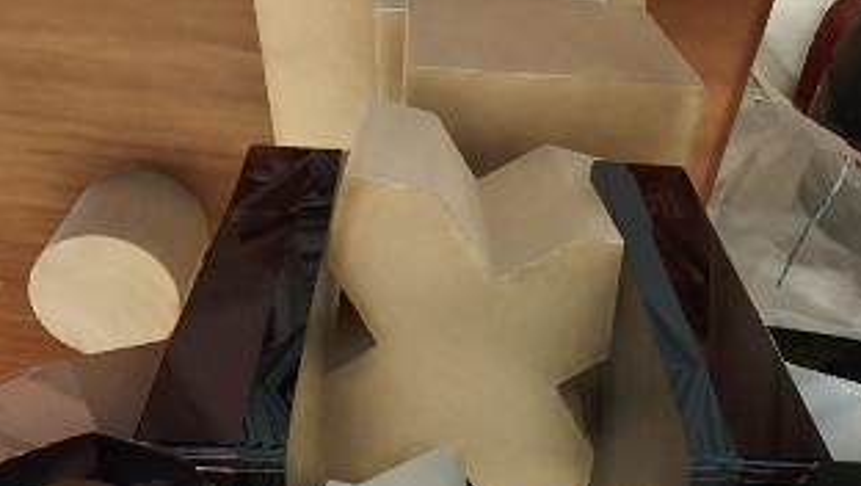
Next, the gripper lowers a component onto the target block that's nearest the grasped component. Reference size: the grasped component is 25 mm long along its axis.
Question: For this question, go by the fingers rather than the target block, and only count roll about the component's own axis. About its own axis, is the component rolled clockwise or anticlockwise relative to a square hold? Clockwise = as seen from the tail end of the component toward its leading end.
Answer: Clockwise
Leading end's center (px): (456, 245)
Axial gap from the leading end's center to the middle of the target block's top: 5.4 mm
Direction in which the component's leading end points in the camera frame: [-0.06, -0.38, 0.92]
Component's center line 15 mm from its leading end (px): (462, 309)
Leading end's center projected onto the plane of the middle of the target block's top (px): (454, 218)
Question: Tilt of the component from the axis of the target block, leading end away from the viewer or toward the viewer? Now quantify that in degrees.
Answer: 9° away
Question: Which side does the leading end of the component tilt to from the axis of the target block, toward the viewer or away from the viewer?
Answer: Away
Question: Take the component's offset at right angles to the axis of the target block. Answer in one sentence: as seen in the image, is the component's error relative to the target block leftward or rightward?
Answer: Its error is leftward.
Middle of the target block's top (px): (541, 211)
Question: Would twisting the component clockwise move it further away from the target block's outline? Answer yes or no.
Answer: Yes
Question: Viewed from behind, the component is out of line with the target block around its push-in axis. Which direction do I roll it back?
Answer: Counterclockwise
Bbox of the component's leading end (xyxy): [309, 93, 610, 377]
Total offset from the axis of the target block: 9.0 mm
